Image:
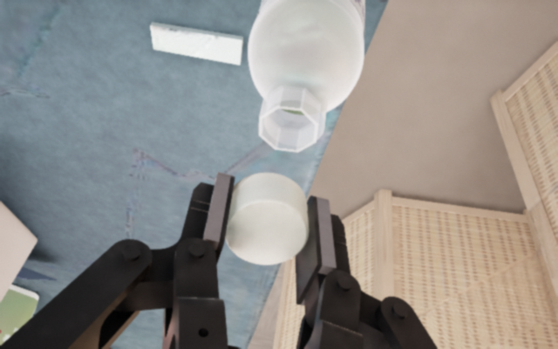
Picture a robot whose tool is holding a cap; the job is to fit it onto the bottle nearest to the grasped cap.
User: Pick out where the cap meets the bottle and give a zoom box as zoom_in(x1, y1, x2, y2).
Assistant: zoom_in(170, 100, 370, 300)
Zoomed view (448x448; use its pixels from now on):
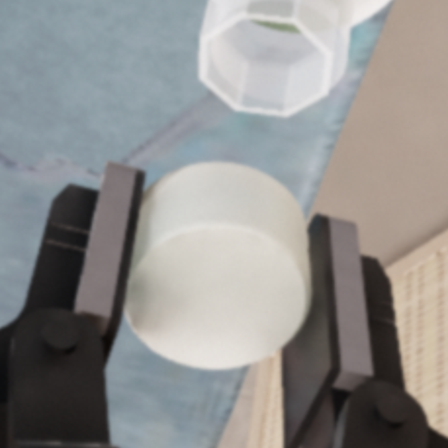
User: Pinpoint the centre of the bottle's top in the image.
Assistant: (265, 66)
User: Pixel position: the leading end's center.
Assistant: (216, 240)
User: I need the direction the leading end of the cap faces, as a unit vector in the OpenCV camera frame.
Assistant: [-0.02, -0.52, 0.85]
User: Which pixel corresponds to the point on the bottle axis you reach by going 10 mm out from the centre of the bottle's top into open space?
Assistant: (258, 104)
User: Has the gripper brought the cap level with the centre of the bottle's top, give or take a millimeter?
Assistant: No
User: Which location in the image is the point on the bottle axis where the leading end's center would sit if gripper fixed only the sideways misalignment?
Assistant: (243, 194)
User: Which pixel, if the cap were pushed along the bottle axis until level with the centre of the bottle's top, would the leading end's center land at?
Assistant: (240, 114)
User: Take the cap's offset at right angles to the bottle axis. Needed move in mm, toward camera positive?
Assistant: 13 mm
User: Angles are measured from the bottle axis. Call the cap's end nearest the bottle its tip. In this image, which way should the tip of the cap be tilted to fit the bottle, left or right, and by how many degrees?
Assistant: Right, 6 degrees
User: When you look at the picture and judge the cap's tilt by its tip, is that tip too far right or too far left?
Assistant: The tip is too far left.
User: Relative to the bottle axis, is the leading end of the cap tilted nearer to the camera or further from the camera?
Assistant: Further
